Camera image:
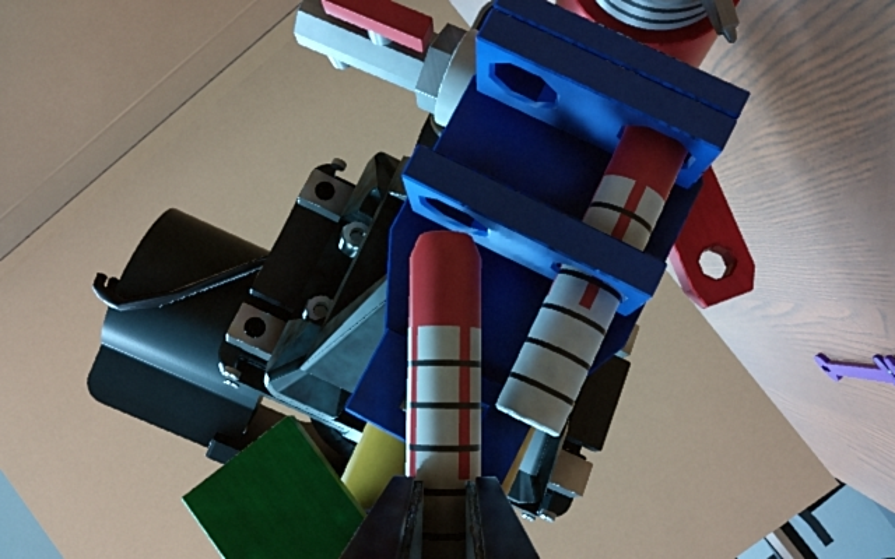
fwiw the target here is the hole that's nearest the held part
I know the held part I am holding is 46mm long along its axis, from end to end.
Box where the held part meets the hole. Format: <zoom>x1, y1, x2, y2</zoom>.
<zoom>190, 100, 630, 540</zoom>
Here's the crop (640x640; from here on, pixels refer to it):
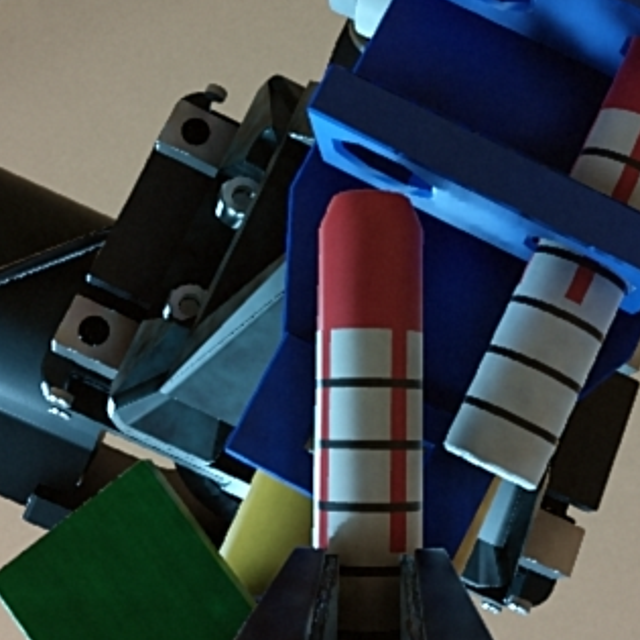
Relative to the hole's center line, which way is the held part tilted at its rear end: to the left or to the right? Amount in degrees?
right, 26°
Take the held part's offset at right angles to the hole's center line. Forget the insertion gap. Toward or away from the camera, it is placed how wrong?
Too much toward the camera
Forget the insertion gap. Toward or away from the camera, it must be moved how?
Away from the camera
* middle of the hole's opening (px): [384, 168]
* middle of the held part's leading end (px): [371, 196]
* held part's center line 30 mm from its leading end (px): [368, 548]
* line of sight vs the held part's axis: 78°
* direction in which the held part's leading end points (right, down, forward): [0.01, -0.99, 0.15]
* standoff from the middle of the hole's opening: 4.1 mm
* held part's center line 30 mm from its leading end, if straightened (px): [212, 510]
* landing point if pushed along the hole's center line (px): [392, 155]
